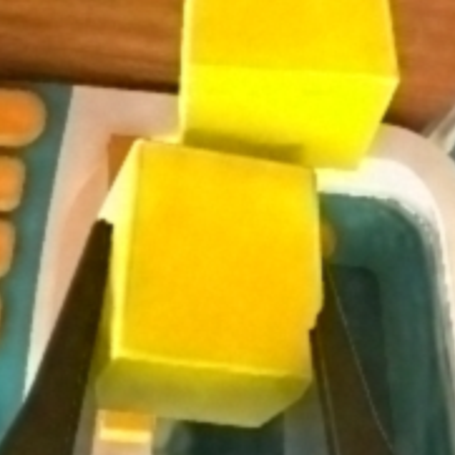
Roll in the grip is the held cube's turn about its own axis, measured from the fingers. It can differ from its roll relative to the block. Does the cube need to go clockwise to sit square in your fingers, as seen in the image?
No

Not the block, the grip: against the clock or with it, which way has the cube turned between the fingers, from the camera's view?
with

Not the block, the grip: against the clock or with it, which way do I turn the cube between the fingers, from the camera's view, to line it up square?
against

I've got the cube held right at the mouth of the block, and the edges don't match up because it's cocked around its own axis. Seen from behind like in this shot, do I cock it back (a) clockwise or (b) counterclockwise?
b

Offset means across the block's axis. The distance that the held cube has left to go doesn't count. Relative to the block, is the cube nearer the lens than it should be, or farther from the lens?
Farther

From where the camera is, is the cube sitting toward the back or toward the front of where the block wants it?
back

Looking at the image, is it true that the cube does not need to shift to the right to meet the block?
No

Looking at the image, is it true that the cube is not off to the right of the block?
Yes

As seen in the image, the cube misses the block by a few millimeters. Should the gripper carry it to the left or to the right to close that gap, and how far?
To the right, 12 mm
